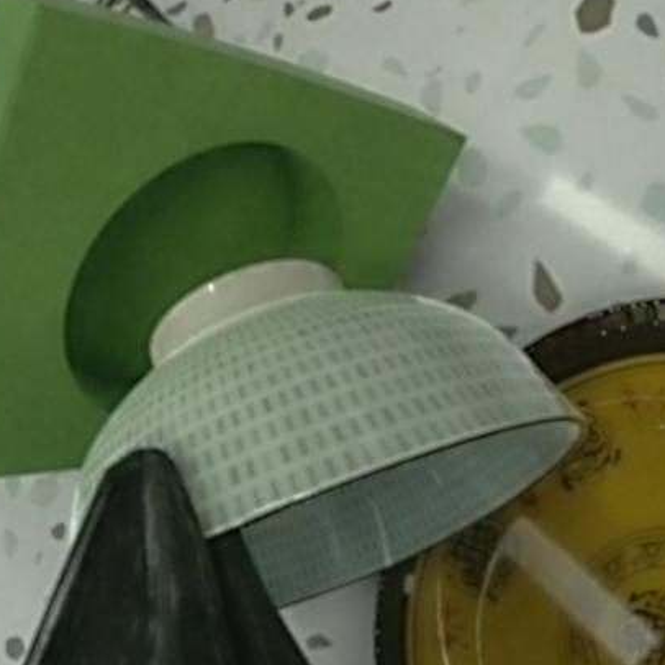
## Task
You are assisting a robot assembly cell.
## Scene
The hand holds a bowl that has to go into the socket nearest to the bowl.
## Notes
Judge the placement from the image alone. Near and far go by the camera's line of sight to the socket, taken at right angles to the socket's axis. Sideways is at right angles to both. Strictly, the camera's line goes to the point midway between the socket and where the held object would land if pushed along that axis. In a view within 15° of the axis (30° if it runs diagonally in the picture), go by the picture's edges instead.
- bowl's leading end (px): [246, 322]
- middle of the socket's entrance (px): [215, 294]
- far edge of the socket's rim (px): [283, 360]
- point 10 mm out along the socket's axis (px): [237, 315]
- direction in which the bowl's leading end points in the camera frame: [-0.31, -0.82, 0.48]
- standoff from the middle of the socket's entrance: 13.6 mm
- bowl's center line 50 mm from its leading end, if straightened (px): [386, 458]
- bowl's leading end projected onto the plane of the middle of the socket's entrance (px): [216, 292]
